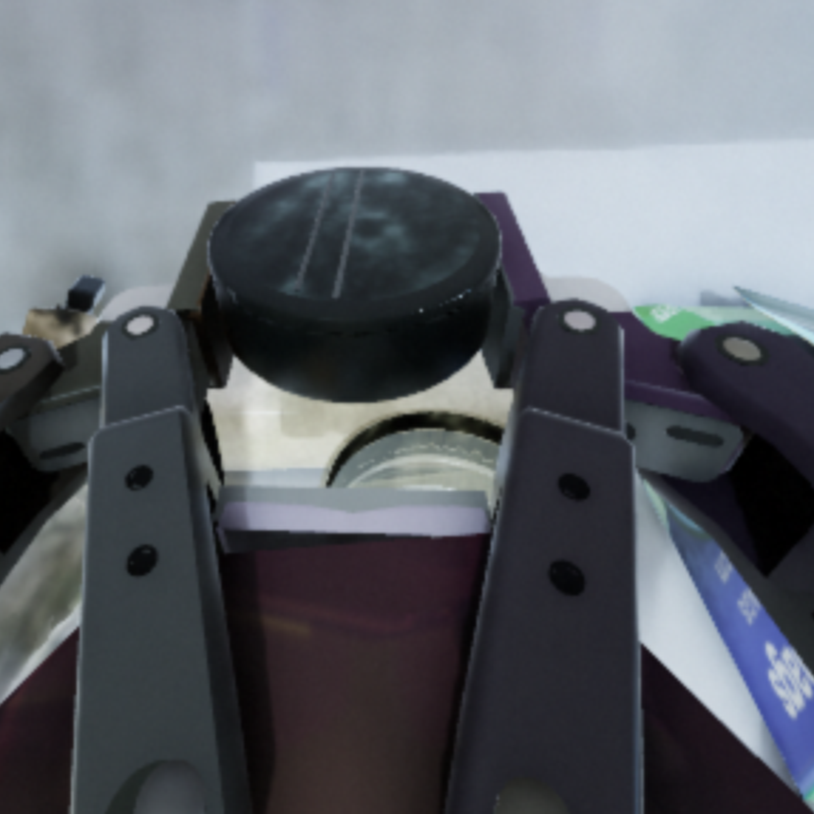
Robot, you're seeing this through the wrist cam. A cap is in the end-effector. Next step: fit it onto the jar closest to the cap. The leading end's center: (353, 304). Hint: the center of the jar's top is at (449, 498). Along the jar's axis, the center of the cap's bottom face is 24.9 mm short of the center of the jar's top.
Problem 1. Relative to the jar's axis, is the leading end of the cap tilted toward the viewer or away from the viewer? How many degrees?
7.7 degrees away
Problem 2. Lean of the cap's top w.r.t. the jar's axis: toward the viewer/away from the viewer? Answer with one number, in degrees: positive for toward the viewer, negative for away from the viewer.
7.7
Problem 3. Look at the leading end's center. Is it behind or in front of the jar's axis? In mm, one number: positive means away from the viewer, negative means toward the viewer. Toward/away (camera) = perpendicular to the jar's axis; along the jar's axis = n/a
26.4
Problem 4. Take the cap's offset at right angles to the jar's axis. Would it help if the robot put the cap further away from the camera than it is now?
No
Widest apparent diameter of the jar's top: 289 px
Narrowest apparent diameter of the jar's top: 223 px
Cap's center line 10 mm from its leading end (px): (352, 265)
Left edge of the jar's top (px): (317, 486)
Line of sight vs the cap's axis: 50.9 degrees
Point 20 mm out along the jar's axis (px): (457, 416)
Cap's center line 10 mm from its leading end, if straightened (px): (352, 261)
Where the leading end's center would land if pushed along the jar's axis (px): (355, 395)
